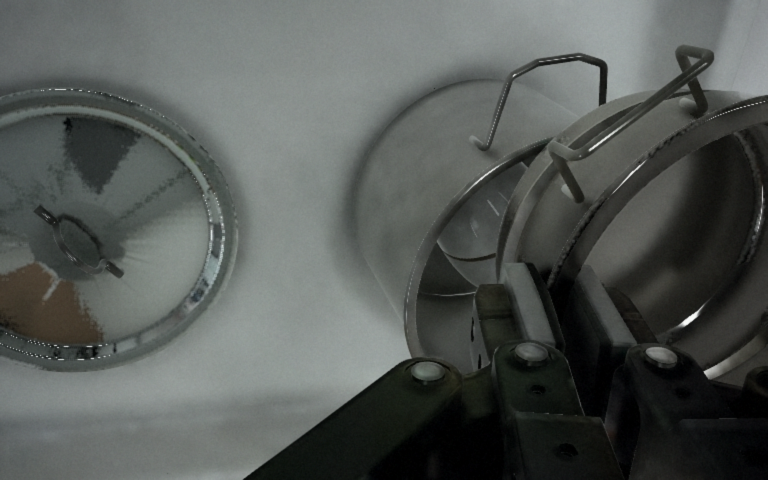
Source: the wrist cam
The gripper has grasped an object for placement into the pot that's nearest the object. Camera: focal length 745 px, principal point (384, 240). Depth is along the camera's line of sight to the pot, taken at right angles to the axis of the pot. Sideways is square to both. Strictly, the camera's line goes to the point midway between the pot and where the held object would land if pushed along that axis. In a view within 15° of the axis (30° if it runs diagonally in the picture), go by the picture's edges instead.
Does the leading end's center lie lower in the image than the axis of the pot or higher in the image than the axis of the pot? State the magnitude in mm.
Higher, 25.1 mm
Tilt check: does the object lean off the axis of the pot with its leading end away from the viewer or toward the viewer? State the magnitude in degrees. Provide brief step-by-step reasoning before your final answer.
If it were straight, the object would be seen about 45° from end-on
It's seen about 40° from end-on
Its tail end leans 45 - 40 = 5° toward the viewer, so its leading end points away from the viewer
Answer: Away, 5 degrees
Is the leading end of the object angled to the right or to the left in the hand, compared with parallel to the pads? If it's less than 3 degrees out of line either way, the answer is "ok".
Left
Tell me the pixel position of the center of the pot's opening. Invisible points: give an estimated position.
(559, 288)
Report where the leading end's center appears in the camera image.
(631, 233)
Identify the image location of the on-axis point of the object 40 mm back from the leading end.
(723, 305)
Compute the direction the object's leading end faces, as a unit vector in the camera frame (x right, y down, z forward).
[-0.23, -0.42, 0.88]
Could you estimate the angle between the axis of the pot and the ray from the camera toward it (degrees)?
44 degrees
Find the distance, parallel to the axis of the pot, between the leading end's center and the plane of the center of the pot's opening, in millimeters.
9.5 mm
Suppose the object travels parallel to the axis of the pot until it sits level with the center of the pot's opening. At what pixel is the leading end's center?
(612, 218)
